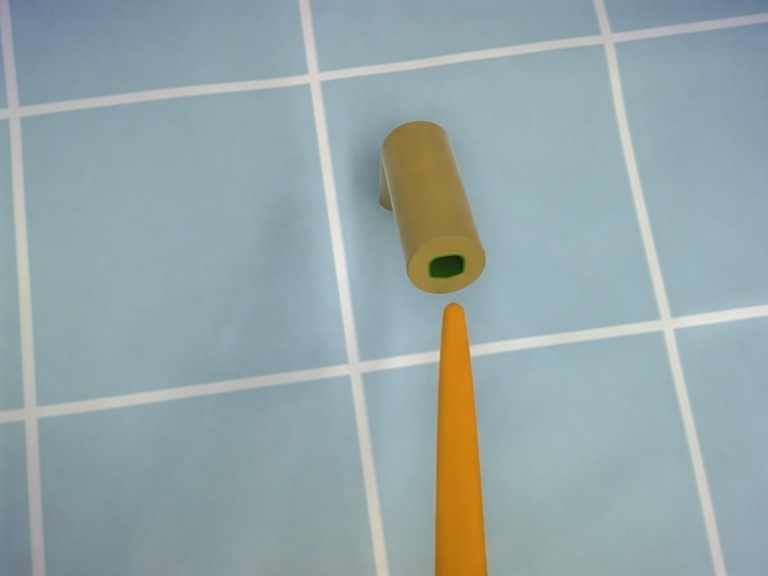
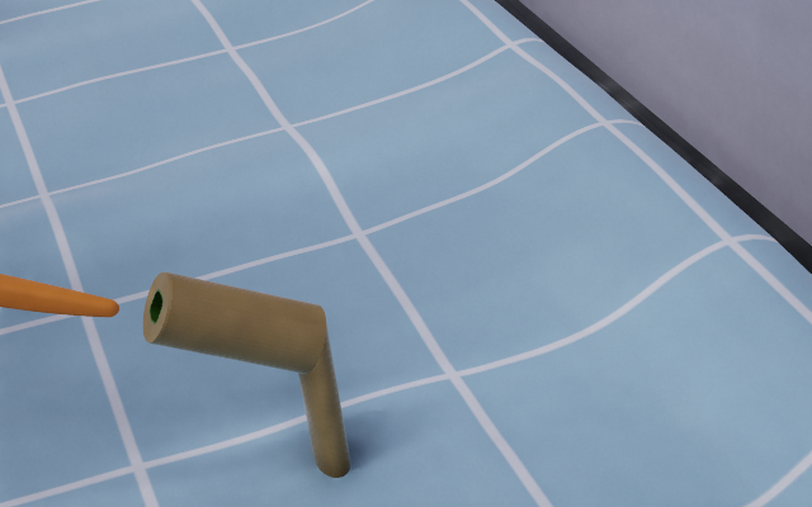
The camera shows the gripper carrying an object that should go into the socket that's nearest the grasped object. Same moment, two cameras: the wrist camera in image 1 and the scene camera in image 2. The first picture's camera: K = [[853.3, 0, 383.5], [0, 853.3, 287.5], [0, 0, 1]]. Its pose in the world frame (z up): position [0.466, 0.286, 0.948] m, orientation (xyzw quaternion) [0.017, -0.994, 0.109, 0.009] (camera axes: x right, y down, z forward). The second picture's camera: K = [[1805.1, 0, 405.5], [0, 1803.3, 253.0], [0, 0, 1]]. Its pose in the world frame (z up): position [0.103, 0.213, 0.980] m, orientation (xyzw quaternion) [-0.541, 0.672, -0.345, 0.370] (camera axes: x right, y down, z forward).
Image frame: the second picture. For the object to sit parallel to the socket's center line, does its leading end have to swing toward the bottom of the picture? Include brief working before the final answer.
Leading end at [119, 310]
20 mm back along its center line: [27, 294]
If it were straight, that would be at [30, 292]
The difference has a component of 2.6 px toward the bottom of the picture
At about 4.65 px/mm, that's 2.6 / 4.65 = 0.6 mm
Its back end leans asin(0.6 / 20) = 2° that way, so its leading end points toward the top of the picture
Final answer: yes
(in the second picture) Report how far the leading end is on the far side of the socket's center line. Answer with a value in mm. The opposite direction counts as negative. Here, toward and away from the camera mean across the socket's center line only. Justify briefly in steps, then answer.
The second picture: leading end at [119, 310], socket at [156, 307]
The first picture: leading end at [453, 304], socket at [446, 267]
Let g be the gap along the axis, d the offset away from the second picture's camera, and s the offset downward in the second picture
s ≈ 2.3 mm
In the second picture it looks 7.7 mm out along the axis: 0.95 g + 0.31 d = 7.7
In the first picture it looks -0.6 mm across the axis (right is positive): -0.97 d + 0.24 s = -0.6
Solving: g = 7.7 mm, d = 1.2 mm
Final answer: +1.2
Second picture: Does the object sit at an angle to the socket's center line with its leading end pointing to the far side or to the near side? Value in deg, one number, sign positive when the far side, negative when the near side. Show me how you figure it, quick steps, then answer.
Leading end at [119, 310]
20 mm back along its center line: [27, 294]
If it were straight, that would be at [30, 292]
The difference has a component of 4.7 px to the far side
At about 1.18 px/mm, that's 4.7 / 1.18 = 4.0 mm
Its back end leans asin(4.0 / 20) = 12° that way, so its leading end points to the near side
Final answer: -12
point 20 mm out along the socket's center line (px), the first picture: [467, 344]
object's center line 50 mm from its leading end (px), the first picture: [459, 557]
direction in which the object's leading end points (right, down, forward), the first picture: [0.03, -0.81, 0.58]
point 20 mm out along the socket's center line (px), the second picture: [69, 289]
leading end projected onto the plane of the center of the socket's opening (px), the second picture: [152, 316]
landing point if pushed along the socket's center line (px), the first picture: [446, 275]
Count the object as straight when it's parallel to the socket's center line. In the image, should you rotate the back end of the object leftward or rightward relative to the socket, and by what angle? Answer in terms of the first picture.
Rightward, 11°
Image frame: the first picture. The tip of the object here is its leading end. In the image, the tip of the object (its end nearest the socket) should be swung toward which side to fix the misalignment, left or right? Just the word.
left
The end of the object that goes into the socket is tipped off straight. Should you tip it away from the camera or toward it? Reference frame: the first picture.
away
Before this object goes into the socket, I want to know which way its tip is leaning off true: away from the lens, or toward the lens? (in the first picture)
Toward the lens
